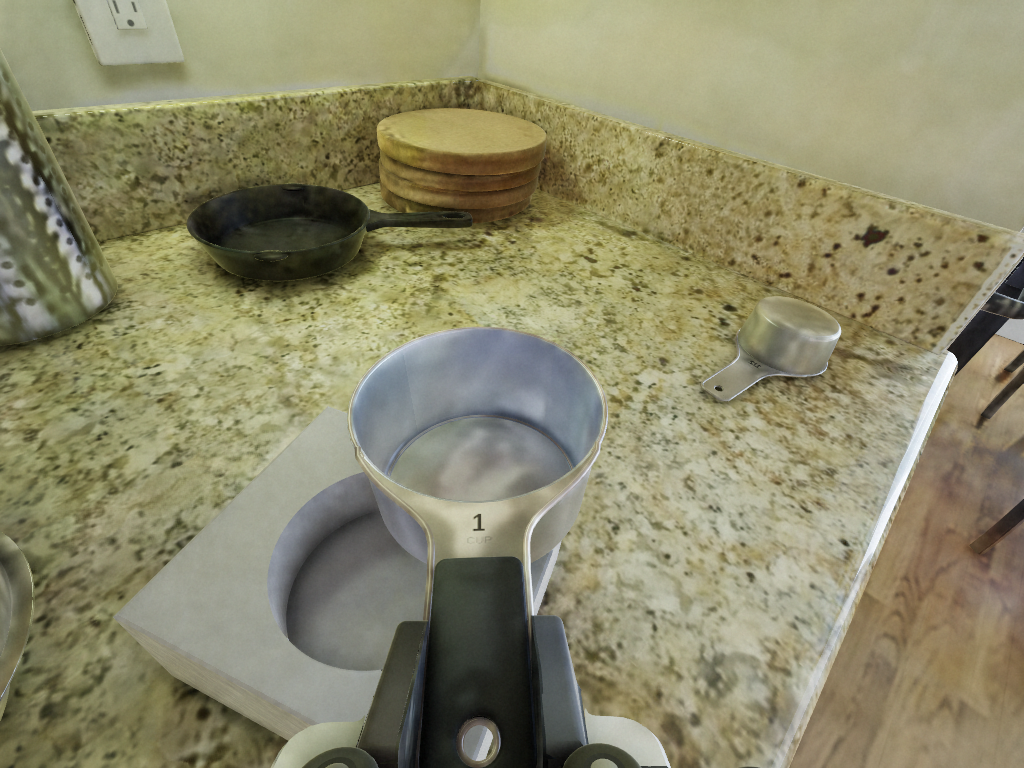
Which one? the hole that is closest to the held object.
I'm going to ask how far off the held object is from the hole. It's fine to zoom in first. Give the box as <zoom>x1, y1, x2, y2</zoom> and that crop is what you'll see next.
<zoom>70, 198, 640, 768</zoom>
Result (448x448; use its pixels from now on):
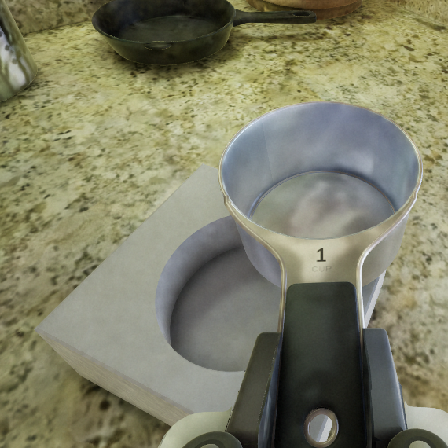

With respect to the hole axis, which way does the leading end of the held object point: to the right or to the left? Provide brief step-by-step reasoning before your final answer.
Leading end at (323, 224)
50 mm back along its center line: (321, 150)
If it were straight, that would be at (328, 151)
The difference has a component of 6.4 px to the left
At about 2.34 px/mm, that's 6.4 / 2.34 = 2.7 mm
Its top leans asin(2.7 / 50) = 3° that way, so its leading end points to the right
=> Right

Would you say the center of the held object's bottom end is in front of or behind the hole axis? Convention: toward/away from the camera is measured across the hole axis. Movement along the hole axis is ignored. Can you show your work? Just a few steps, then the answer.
Leading end at (323, 224), hole at (247, 278)
Gap along the axis ≈ 18.3 mm
Pushed straight in, it lands at (322, 245)
Its miss has a component of 26.4 px away from the viewer
Scale that way ≈ 1.7 px/mm
Offset = 26.4 / 1.7 = 15.5 mm
=> Behind

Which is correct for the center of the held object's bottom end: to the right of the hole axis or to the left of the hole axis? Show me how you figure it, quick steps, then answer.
Leading end at (323, 224), hole at (247, 278)
Gap along the axis ≈ 18.3 mm
Pushed straight in, it lands at (322, 245)
Its miss has a component of 75.9 px to the right
Scale that way ≈ 1.96 px/mm
Offset = 75.9 / 1.96 = 38.7 mm
=> Right

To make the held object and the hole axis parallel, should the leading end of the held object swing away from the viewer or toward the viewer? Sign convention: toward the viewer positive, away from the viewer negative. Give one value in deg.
-1
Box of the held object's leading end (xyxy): [244, 170, 401, 297]
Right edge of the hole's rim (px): (331, 270)
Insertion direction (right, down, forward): [-0.08, 0.75, 0.66]
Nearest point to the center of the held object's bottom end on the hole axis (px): (244, 257)
